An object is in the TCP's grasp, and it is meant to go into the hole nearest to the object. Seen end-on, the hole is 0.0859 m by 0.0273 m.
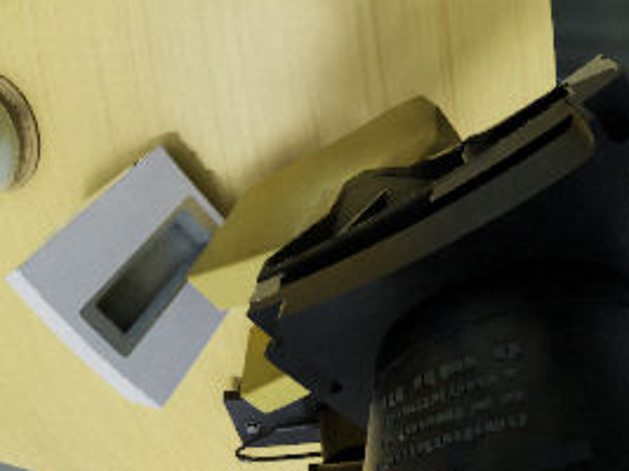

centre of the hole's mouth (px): [159, 270]
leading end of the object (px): [233, 244]
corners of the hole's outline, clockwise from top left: [184, 207], [214, 239], [132, 341], [93, 304]
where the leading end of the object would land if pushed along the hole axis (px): [205, 254]
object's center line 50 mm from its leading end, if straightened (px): [292, 222]
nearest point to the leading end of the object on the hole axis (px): [184, 262]

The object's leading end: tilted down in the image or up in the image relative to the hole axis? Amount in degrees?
down, 1°

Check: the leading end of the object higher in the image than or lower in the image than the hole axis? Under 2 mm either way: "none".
none

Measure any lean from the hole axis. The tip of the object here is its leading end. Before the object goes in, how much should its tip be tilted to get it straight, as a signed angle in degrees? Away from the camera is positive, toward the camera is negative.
+5°

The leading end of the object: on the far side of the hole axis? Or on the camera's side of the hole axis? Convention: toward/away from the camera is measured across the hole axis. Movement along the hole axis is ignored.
far side
